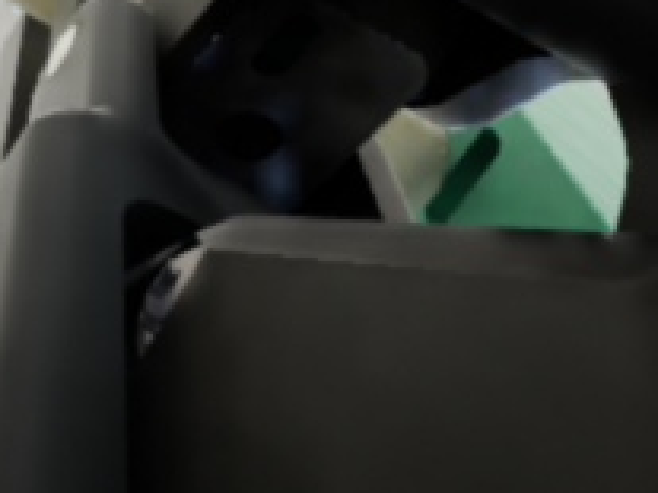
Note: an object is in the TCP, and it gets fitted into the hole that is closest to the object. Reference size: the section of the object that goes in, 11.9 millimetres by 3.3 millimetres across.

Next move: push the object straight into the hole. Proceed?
Not yet. Swing the object's tail end 4.1 deg toward the camera, pivoting on its leading end. Turn it 12.1 deg clockwise, as seen from its tail end. Shift the object 2.0 mm up in the image and 1.9 mm toward the camera. Then slide it straight in.

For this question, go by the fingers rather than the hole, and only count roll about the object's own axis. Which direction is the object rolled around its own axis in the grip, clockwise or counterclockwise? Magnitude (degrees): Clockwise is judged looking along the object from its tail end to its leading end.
Counterclockwise, 13.0 deg

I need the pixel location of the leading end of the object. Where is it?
(438, 183)

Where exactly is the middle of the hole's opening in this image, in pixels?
(462, 178)

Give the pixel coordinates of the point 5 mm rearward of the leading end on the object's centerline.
(405, 165)

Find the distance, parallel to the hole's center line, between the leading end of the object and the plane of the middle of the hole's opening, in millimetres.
1.3 mm

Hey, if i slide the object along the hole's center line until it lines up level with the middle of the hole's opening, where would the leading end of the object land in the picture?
(447, 188)
